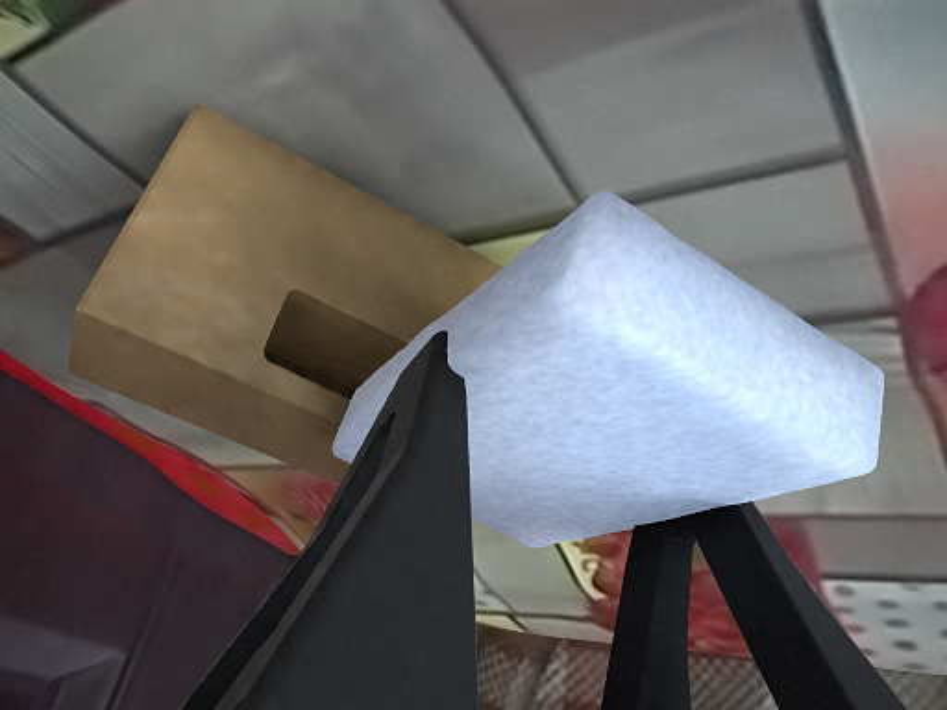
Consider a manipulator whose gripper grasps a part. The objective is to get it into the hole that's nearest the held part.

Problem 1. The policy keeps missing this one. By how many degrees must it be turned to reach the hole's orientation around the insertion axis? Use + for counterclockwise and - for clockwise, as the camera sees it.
2°
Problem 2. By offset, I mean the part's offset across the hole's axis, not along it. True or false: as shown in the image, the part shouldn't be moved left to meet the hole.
False
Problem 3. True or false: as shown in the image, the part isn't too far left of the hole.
True
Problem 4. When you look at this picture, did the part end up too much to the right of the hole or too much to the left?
right
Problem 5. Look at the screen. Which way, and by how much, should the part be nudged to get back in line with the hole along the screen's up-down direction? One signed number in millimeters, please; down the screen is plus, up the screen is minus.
-20.3 mm
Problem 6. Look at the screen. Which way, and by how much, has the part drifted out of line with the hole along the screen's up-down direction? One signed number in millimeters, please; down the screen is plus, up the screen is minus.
+20.3 mm
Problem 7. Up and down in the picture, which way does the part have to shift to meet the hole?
Up
